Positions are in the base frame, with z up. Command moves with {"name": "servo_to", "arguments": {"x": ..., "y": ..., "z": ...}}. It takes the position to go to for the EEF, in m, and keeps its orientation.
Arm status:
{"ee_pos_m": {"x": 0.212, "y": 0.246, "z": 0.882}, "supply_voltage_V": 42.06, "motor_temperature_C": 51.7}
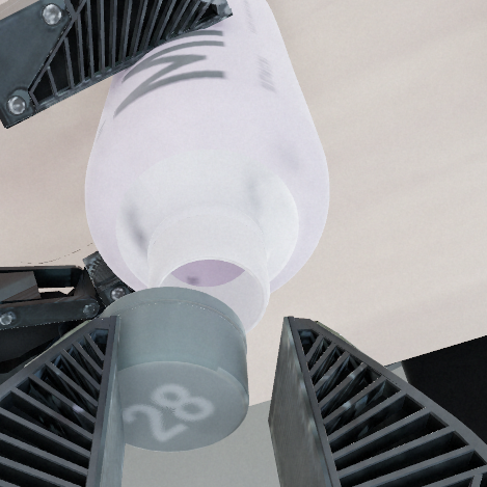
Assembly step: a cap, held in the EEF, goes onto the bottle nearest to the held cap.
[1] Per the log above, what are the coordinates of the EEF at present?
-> {"x": 0.212, "y": 0.246, "z": 0.882}
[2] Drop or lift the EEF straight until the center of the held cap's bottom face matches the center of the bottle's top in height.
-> {"name": "servo_to", "arguments": {"x": 0.212, "y": 0.246, "z": 0.874}}
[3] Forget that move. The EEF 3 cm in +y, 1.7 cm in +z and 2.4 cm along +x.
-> {"name": "servo_to", "arguments": {"x": 0.236, "y": 0.276, "z": 0.899}}
